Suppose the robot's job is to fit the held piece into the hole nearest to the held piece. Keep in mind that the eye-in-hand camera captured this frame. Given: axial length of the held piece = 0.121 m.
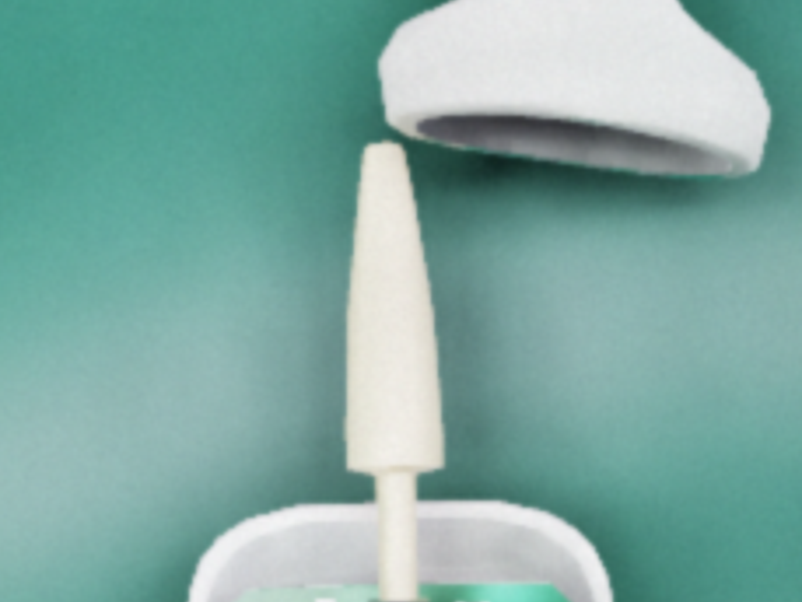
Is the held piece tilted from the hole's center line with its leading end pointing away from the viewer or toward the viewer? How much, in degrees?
away, 5°
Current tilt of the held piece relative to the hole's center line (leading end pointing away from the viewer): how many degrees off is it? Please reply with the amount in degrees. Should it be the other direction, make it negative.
5
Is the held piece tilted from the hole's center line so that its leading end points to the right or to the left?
left
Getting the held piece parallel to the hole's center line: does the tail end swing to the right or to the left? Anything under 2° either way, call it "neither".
left
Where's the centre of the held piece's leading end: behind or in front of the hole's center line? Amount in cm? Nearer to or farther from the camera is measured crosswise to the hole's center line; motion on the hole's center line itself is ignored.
behind, 0.2 cm
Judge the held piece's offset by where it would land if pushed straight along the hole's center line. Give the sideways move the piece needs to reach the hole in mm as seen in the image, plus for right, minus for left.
+13 mm
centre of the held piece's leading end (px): (383, 149)
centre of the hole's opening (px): (576, 142)
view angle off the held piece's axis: 67°
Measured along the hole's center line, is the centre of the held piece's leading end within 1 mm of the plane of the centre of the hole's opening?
yes
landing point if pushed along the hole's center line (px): (384, 138)
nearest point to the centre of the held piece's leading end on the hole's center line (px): (575, 153)
